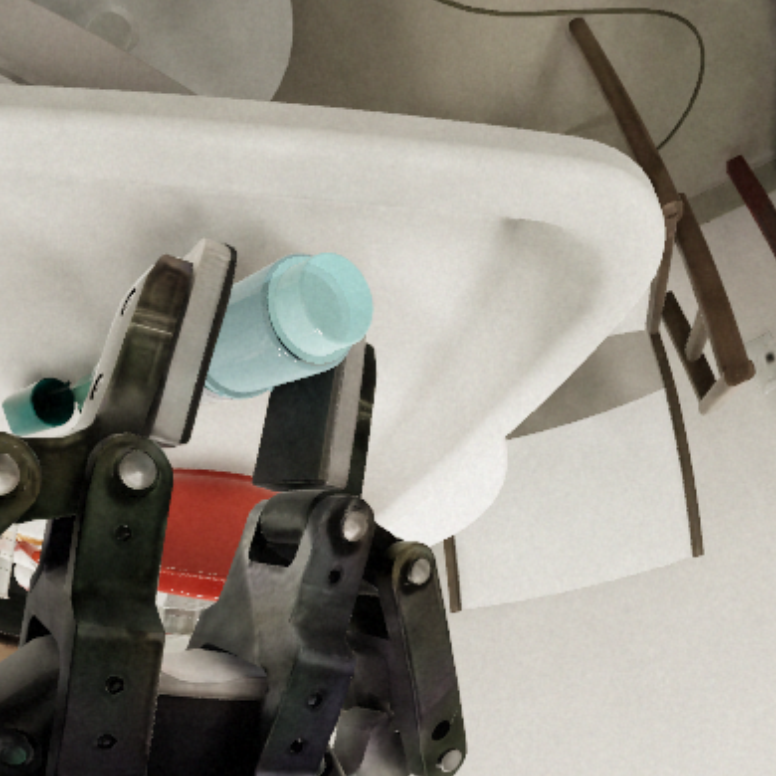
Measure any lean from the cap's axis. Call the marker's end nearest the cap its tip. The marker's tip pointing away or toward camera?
away
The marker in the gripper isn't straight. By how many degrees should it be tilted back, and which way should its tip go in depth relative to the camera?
14°, tip toward the camera
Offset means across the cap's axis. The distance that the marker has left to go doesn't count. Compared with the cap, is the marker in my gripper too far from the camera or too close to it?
It's too far from the camera.
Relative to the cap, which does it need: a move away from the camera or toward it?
toward
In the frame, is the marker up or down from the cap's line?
It's down from the line in the frame.
